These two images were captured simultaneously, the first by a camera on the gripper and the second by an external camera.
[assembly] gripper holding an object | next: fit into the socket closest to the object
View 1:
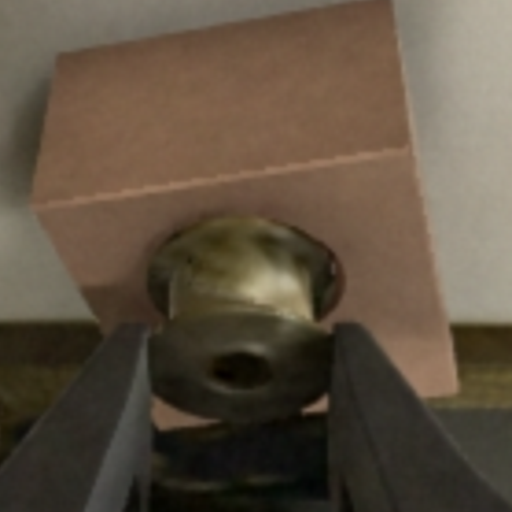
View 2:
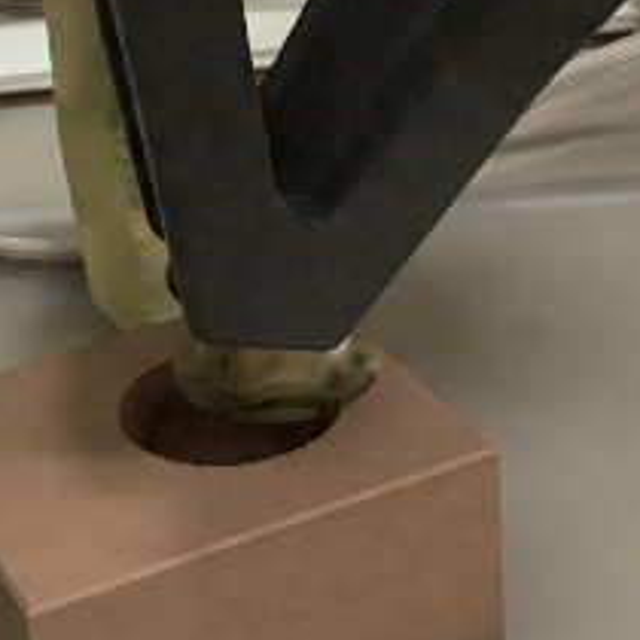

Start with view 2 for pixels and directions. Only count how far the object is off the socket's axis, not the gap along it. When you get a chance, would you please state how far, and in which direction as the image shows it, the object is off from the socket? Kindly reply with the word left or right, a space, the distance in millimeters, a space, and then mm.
right 4.8 mm

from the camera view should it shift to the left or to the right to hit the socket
to the left

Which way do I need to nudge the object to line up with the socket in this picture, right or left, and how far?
Left, 4.8 mm

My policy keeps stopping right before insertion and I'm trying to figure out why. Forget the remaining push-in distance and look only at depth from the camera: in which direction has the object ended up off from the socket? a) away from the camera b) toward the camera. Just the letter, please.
a

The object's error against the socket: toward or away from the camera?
Away
